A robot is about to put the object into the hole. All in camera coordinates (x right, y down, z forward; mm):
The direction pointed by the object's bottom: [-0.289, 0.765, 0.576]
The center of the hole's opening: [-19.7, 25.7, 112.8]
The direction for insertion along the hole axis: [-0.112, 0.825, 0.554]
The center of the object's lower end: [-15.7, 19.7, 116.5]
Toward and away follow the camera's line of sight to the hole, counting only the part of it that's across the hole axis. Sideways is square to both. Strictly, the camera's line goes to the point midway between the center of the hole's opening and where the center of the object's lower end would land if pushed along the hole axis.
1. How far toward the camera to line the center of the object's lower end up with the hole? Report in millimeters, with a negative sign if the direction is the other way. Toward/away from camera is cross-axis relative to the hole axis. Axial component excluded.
6.0

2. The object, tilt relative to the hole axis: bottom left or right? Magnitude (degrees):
left, 10°

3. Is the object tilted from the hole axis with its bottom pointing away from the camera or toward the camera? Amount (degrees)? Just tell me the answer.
away, 4°

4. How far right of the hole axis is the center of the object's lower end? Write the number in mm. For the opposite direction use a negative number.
4.2
